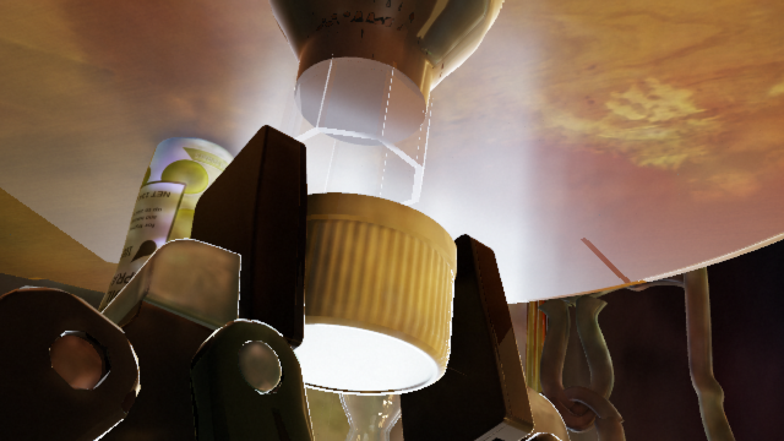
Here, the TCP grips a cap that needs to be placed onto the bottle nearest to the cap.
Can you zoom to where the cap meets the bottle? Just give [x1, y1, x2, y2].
[100, 0, 540, 440]
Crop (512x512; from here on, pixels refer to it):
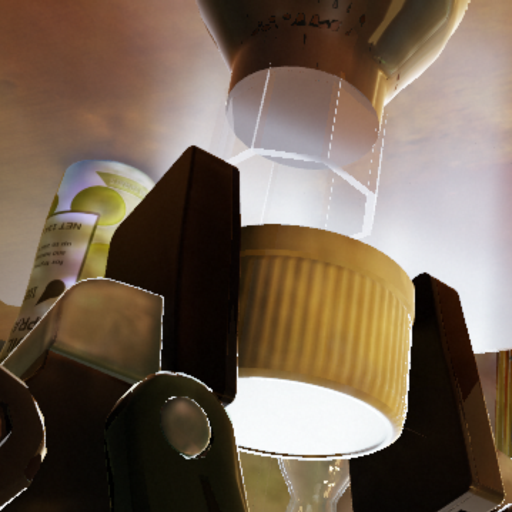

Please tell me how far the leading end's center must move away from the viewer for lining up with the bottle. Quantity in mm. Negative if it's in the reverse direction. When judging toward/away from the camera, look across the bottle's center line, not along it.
3

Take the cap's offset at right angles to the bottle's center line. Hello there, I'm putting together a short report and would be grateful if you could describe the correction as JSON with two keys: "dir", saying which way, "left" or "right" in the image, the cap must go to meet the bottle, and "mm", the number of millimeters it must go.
{"dir": "left", "mm": 3}

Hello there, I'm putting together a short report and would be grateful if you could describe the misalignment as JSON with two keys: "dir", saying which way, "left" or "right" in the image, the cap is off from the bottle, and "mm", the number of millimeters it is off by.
{"dir": "right", "mm": 3}

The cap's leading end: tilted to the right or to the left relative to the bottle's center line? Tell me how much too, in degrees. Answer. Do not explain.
left, 1°

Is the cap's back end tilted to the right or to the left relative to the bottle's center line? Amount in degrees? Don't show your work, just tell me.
right, 1°

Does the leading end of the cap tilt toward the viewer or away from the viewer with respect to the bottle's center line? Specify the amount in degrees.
0°
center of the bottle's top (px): [288, 205]
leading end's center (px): [297, 288]
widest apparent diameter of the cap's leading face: 236 px
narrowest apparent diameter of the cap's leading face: 113 px
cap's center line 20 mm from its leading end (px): [277, 422]
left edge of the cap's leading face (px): [179, 269]
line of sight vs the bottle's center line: 56°
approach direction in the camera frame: [0.12, -0.85, 0.51]
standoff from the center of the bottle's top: 15 mm
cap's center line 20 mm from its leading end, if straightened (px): [275, 422]
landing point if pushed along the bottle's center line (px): [312, 199]
